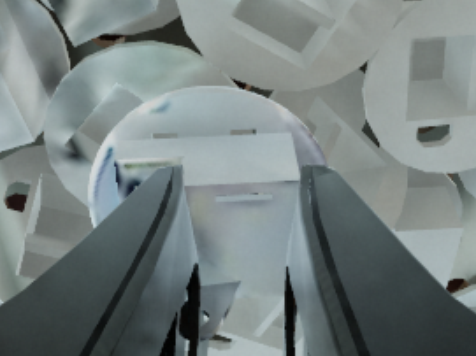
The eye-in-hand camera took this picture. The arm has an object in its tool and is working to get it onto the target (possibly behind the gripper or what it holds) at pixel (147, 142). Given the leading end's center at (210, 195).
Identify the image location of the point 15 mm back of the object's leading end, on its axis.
(211, 254)
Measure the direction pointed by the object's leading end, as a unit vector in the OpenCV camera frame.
[-0.03, -0.35, 0.94]
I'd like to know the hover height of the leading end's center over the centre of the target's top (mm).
14.2 mm
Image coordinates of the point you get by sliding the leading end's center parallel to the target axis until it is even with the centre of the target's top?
(208, 142)
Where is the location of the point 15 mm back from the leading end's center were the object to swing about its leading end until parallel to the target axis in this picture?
(213, 267)
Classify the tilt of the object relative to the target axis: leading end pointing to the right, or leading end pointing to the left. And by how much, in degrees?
Right, 1 degree
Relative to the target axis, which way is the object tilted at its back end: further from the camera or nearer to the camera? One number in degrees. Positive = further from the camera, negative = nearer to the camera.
-8
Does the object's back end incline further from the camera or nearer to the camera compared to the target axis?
Nearer
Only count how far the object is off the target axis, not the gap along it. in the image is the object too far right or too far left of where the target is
too far right
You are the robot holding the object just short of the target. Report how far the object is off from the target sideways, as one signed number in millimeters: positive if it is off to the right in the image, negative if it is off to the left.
+9.5 mm
